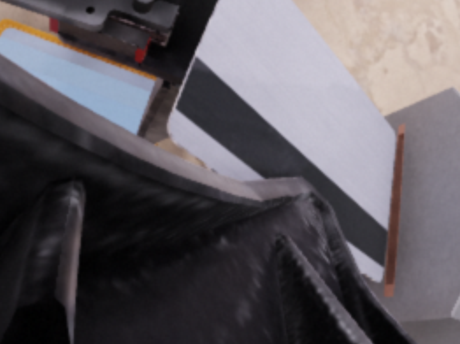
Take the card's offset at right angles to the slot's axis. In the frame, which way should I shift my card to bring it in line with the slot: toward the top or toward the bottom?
top

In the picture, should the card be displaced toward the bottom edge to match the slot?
No

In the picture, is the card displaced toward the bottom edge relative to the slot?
Yes

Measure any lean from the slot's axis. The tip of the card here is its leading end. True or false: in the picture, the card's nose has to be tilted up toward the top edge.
True

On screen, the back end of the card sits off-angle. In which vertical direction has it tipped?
Up

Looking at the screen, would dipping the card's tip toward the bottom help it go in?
No

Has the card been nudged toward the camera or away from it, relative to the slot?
Toward it

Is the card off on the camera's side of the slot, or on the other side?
the camera's side

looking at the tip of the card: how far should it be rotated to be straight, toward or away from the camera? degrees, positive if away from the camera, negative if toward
-12°

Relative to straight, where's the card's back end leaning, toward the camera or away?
It's leaning toward the camera.
